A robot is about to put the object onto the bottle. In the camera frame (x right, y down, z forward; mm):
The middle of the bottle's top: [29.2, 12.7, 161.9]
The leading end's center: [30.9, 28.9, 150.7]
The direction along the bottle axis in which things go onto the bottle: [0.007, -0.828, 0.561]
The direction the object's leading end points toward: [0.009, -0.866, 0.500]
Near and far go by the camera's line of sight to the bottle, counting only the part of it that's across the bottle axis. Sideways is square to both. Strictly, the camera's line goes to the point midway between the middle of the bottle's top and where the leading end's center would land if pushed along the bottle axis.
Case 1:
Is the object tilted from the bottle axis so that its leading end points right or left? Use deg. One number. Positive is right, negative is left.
1

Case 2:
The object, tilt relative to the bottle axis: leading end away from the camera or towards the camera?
towards

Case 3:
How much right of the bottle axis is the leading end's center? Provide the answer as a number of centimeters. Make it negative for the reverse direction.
0.18
